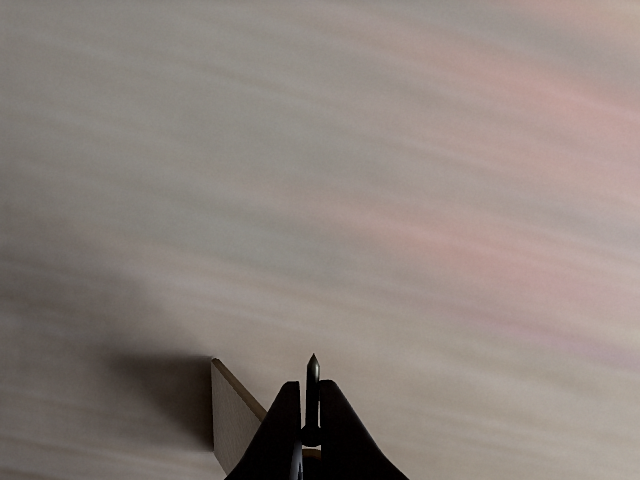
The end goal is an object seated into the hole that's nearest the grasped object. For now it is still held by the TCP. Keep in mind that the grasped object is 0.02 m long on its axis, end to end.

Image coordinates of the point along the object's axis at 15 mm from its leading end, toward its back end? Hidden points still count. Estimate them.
(313, 374)
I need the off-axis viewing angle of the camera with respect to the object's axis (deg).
55
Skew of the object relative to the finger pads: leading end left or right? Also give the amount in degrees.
3° left
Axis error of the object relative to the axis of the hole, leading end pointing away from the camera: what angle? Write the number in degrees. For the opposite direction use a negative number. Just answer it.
-1
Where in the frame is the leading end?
(311, 438)
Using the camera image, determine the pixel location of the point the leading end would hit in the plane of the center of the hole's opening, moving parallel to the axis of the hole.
(310, 461)
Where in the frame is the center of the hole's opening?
(308, 467)
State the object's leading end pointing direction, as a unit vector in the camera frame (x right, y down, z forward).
[-0.03, 0.97, 0.23]
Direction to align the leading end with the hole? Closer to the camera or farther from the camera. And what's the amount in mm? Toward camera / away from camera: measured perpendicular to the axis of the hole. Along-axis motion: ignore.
1.9 mm closer
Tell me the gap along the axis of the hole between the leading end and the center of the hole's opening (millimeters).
5.8
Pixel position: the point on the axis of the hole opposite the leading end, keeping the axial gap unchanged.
(309, 444)
